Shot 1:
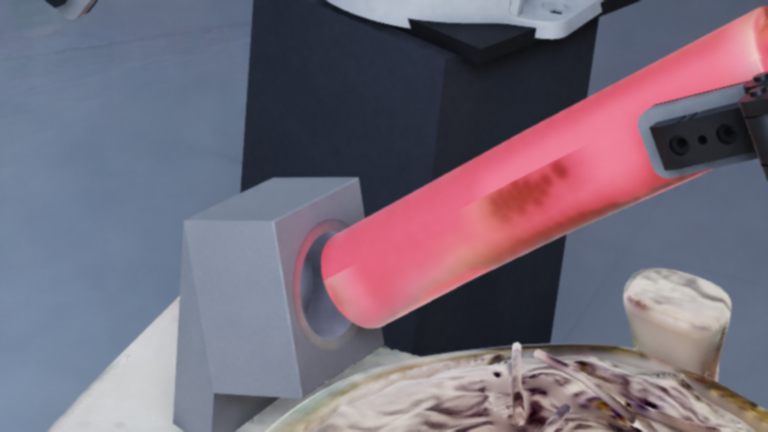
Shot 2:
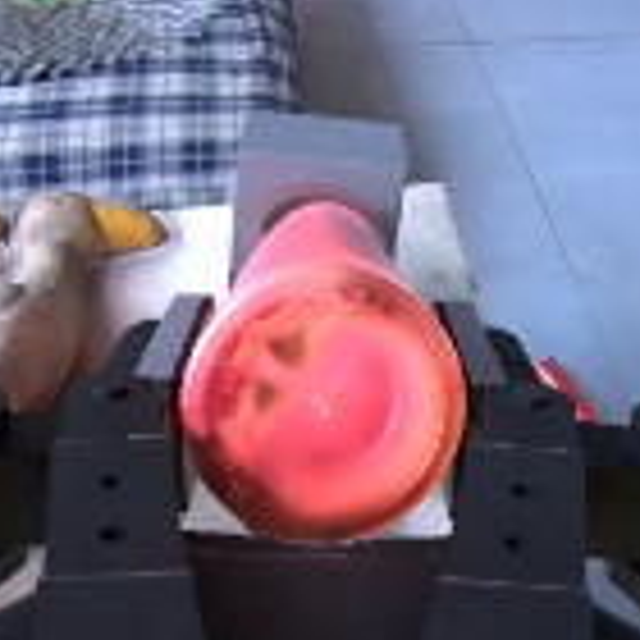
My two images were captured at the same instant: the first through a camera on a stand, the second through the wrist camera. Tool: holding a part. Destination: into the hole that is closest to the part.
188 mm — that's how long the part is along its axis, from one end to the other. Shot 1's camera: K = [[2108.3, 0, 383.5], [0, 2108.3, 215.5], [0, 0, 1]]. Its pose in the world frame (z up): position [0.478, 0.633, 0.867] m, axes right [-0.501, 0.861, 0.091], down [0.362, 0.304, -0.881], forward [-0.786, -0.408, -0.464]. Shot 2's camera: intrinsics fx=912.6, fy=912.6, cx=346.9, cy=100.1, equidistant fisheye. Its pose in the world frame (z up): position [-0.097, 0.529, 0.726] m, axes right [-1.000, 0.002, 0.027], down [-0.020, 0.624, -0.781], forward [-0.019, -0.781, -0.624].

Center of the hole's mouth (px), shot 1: (331, 285)
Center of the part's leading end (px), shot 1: (357, 281)
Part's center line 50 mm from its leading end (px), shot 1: (458, 228)
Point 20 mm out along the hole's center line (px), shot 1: (379, 286)
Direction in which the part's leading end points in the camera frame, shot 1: [-0.70, 0.38, 0.61]
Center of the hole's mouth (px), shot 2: (313, 245)
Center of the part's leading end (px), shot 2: (324, 257)
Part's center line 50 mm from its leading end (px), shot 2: (325, 274)
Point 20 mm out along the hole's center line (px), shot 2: (312, 275)
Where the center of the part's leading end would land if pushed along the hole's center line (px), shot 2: (324, 244)
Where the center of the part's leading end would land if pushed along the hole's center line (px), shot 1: (337, 281)
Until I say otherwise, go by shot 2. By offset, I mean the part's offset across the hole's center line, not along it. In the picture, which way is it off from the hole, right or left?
right
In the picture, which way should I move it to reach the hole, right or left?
left
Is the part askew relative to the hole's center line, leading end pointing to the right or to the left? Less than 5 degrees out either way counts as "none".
none
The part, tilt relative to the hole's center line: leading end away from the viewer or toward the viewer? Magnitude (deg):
Away, 24 degrees
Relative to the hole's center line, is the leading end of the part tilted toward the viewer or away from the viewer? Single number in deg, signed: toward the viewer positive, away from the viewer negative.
-24
